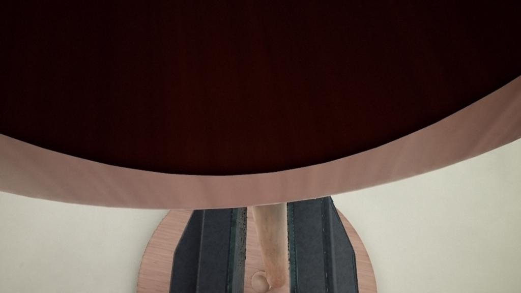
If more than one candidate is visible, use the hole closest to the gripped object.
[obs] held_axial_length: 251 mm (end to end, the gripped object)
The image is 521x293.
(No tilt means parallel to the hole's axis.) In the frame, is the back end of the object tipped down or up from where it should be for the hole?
down
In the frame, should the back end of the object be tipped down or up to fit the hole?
up
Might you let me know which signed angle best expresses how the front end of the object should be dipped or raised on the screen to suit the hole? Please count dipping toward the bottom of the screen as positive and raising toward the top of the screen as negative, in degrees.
+3°
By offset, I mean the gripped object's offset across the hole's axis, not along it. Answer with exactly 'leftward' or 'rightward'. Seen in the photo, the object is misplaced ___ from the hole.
rightward
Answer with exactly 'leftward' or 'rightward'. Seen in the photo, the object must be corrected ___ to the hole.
leftward
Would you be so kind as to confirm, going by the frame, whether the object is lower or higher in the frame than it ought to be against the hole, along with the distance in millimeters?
Higher, 1.1 mm
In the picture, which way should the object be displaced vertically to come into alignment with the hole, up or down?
Down
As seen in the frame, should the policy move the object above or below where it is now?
Below
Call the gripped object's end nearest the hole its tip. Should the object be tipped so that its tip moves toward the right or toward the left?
Its tip should move toward the left.
